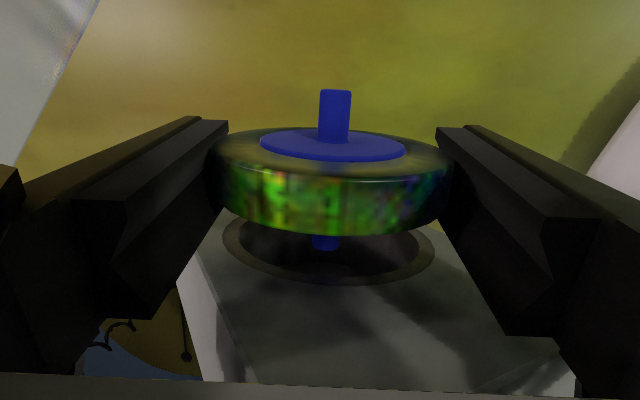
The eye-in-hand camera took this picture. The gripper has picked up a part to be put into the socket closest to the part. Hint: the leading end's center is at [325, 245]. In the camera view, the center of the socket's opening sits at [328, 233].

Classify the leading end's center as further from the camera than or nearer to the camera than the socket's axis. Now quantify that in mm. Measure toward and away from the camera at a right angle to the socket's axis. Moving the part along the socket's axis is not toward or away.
19.6 mm nearer
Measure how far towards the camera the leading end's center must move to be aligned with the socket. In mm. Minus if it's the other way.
-19.6
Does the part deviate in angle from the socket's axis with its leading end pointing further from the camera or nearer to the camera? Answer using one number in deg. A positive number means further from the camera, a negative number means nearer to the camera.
4
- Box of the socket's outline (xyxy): [238, 207, 419, 276]
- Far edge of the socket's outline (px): [330, 207]
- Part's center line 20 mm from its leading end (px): [330, 179]
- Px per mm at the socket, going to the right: 2.9
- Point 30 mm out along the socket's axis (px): [335, 147]
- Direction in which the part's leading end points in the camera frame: [-0.05, 0.94, 0.34]
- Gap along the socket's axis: 3.9 mm
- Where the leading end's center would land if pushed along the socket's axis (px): [324, 257]
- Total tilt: 4°
